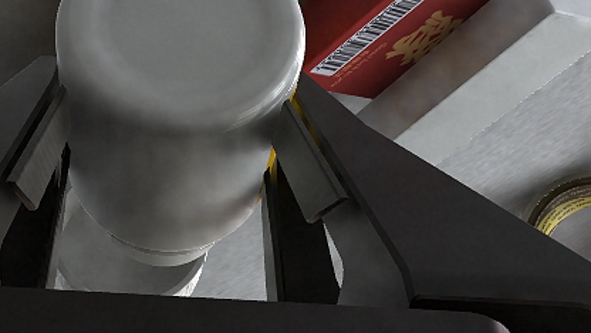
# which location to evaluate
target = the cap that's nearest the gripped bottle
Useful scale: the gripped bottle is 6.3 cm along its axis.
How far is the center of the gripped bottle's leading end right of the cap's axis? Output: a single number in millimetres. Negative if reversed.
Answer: 6.4
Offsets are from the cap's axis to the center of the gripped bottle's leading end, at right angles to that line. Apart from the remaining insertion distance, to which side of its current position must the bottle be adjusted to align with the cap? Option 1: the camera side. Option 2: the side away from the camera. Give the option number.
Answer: 1
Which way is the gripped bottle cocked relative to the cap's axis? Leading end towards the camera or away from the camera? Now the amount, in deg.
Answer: towards, 1 degree
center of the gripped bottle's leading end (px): [163, 206]
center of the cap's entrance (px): [129, 228]
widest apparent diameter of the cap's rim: 149 px
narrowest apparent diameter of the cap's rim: 137 px
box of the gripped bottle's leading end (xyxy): [100, 151, 226, 266]
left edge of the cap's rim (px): [55, 223]
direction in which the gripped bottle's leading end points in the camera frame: [-0.04, 0.54, 0.84]
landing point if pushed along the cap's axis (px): [162, 219]
